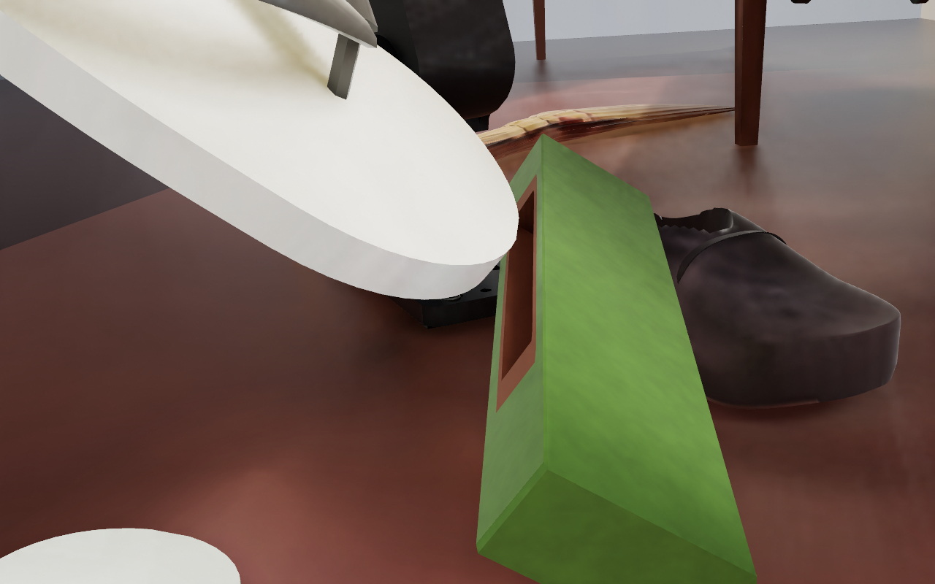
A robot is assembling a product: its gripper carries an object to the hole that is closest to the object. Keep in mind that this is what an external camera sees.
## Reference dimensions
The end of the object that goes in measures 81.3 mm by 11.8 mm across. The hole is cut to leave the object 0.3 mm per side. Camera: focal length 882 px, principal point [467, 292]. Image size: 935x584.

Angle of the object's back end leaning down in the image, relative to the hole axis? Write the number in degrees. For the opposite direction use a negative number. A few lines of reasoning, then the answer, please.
Leading end at [505, 241]
50 mm back along its center line: [337, 133]
If it were straight, that would be at [331, 143]
The difference has a component of 11.7 px up in the image
At about 4.11 px/mm, that's 11.7 / 4.11 = 2.8 mm
Its back end leans asin(2.8 / 50) = 3° that way, so its leading end points down in the image
So: -3
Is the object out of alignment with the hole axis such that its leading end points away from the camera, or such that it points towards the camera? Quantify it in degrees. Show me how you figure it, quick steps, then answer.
If it were straight, the object would be seen about 79° from end-on
It's seen about 76° from end-on
Its back end leans 79 - 76 = 3° towards the camera, so its leading end points away from the camera
So: Away, 3°
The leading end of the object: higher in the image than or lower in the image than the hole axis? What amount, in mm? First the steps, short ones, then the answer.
Leading end at [505, 241], hole at [519, 271]
Gap along the axis ≈ 5.2 mm
Pushed straight in, it lands at [522, 251]
Its miss has a component of 19.0 px up in the image
Scale that way ≈ 3.96 px/mm
Offset = 19.0 / 3.96 = 4.8 mm
So: Higher, 4.8 mm
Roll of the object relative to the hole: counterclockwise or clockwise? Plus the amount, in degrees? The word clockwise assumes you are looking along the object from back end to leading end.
Clockwise, 4°
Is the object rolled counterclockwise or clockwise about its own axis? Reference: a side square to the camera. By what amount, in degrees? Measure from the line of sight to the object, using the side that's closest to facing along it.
Clockwise, 26°
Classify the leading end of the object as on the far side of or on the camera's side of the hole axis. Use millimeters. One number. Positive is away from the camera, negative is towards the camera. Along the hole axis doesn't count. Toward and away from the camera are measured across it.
8.3
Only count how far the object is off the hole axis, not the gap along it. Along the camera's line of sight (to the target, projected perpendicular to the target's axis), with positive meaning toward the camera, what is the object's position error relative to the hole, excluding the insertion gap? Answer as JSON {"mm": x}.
{"mm": -8.3}
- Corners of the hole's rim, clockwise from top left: [534, 189], [532, 339], [500, 382], [511, 223]
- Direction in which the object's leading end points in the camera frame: [0.82, 0.51, 0.24]
